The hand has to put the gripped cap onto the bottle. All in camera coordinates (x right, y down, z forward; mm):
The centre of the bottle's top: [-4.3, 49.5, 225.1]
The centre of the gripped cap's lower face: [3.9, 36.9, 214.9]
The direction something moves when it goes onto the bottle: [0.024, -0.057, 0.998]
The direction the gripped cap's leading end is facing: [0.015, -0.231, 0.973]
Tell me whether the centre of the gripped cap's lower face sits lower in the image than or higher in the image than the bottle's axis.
higher
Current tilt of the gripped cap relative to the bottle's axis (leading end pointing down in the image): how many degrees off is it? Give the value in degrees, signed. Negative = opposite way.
-10
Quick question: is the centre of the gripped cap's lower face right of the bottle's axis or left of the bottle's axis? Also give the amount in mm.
right, 8 mm
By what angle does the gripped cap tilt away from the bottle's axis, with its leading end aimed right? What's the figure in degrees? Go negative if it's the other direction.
-1
